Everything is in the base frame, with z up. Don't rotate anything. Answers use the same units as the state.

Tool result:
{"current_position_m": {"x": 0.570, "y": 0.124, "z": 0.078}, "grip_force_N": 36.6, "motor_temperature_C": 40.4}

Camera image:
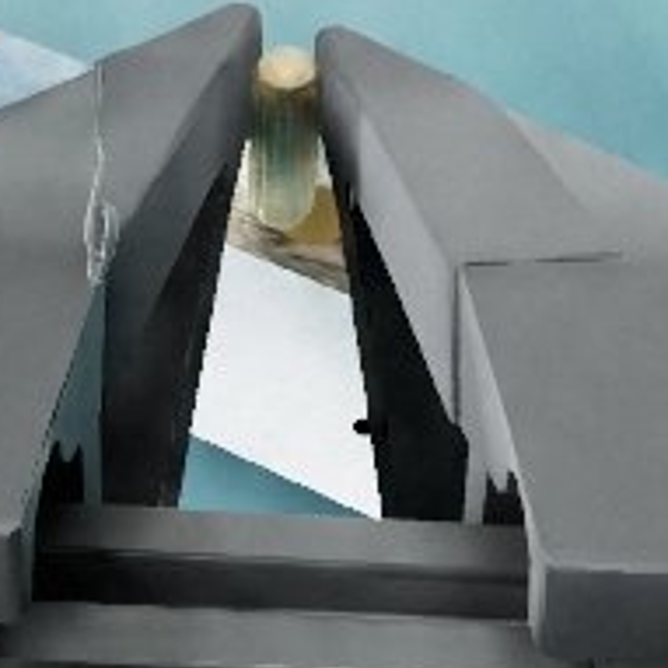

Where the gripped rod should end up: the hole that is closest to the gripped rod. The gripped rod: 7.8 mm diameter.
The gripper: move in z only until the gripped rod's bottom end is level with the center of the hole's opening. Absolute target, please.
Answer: {"x": 0.570, "y": 0.124, "z": 0.077}

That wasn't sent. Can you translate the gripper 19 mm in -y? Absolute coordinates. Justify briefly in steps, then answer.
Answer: Now at {"x": 0.570, "y": 0.124, "z": 0.078}
Move by {"x": 0.000, "y": -0.019, "z": 0.000}
x: 0.570 + 0.000 = 0.570
y: 0.124 - 0.019 = 0.105
z: 0.078 + 0.000 = 0.078
Answer: {"x": 0.570, "y": 0.105, "z": 0.078}
